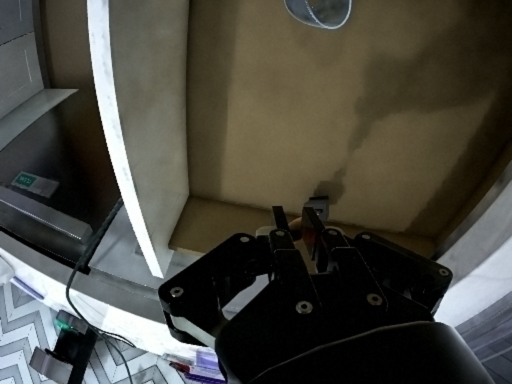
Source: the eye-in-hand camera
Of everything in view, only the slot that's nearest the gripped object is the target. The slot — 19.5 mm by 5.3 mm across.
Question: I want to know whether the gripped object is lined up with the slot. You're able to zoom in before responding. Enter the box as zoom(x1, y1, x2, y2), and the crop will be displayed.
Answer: zoom(270, 170, 370, 270)
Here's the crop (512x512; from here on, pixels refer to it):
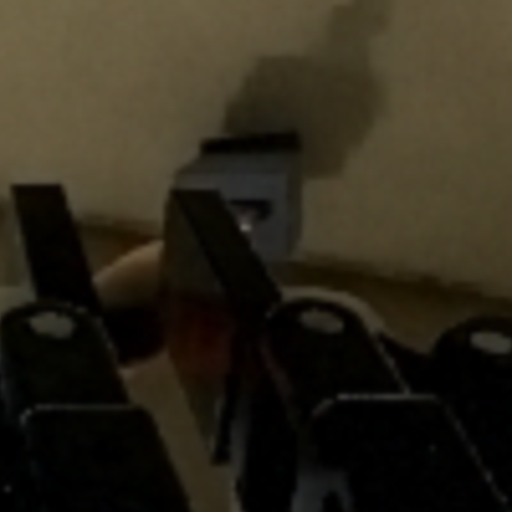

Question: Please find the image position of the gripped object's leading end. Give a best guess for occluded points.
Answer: (229, 213)

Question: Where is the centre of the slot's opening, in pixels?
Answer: (232, 211)

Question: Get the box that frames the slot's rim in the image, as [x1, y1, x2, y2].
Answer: [195, 200, 269, 221]

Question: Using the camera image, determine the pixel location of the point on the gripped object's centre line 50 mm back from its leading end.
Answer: (198, 245)

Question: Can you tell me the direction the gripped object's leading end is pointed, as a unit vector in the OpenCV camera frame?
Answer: [0.36, -0.06, 0.93]

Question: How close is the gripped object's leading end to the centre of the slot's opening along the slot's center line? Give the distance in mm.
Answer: Hard to tell when looking along the axis: probably 0 to 24 mm. A side view would help.

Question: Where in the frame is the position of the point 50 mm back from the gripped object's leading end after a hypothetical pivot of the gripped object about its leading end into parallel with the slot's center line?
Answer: (201, 246)

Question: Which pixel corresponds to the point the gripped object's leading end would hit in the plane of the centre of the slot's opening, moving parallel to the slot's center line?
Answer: (235, 206)

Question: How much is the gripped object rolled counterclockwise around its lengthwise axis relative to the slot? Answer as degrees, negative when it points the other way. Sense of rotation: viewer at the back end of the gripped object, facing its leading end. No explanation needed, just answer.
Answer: 0

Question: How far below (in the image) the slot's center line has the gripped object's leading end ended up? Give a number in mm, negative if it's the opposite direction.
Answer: -1.3

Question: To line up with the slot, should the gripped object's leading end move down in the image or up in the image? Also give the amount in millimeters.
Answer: down, 1.3 mm

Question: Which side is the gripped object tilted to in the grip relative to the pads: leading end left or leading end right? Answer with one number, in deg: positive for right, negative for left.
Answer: 23
